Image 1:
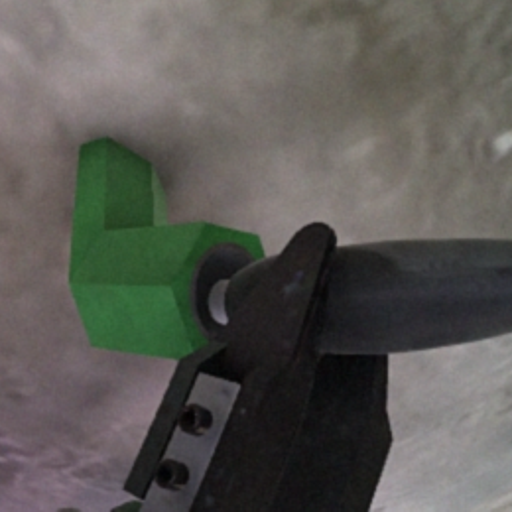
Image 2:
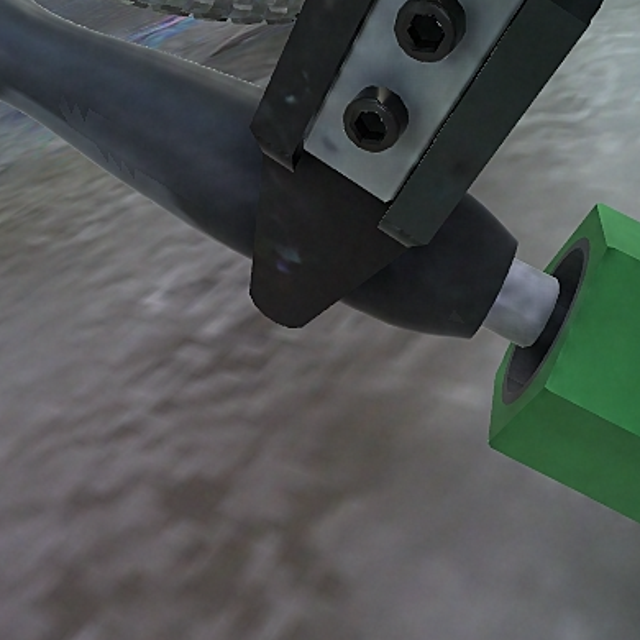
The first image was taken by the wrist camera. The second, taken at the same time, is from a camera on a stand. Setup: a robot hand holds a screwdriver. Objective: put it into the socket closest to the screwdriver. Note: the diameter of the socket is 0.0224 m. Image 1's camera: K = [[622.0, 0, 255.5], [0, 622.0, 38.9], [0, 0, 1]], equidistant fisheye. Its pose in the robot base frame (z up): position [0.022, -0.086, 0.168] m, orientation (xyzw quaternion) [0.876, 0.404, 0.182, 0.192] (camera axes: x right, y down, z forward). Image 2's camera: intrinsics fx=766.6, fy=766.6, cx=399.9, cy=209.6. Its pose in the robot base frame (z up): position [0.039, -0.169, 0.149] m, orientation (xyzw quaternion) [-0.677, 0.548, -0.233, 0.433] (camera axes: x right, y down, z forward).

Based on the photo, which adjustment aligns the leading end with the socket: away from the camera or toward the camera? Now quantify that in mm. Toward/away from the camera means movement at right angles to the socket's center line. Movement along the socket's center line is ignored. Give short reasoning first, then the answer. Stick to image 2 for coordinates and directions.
Image 2: leading end at [542, 314], socket at [543, 319]
Image 1: leading end at [222, 302], socket at [229, 295]
Let g be the gap along the axis, d the offset away from image 2's camera, and s the offset downward in image 2
s ≈ -0.6 mm
In image 2 it looks 0.4 mm out along the axis: 0.98 g + 0.2 d = 0.4
In image 1 it looks -1.6 mm out along the axis: 0.73 g + 0.66 d - 0.19 s = -1.6
Solving: g = 1.2 mm, d = -3.9 mm
=> Away, 3.9 mm
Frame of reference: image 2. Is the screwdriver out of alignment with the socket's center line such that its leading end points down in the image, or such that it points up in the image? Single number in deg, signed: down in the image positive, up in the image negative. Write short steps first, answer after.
Leading end at [542, 314]
50 mm back along its center line: [214, 150]
If it were straight, that would be at [214, 149]
The difference has a component of 0.9 px down in the image
At about 7.32 px/mm, that's 0.9 / 7.32 = 0.1 mm
Its tail end leans asin(0.1 / 50) = 0° that way
=> 0
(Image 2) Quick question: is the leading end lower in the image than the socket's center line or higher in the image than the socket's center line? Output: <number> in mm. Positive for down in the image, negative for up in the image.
-0.6
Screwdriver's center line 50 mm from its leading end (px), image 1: [421, 294]
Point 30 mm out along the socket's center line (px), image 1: [336, 292]
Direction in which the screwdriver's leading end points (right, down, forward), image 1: [-0.75, 0.28, 0.60]
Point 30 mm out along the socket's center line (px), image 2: [352, 223]
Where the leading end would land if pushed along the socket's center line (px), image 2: [551, 318]
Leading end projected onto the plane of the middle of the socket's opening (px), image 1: [219, 302]
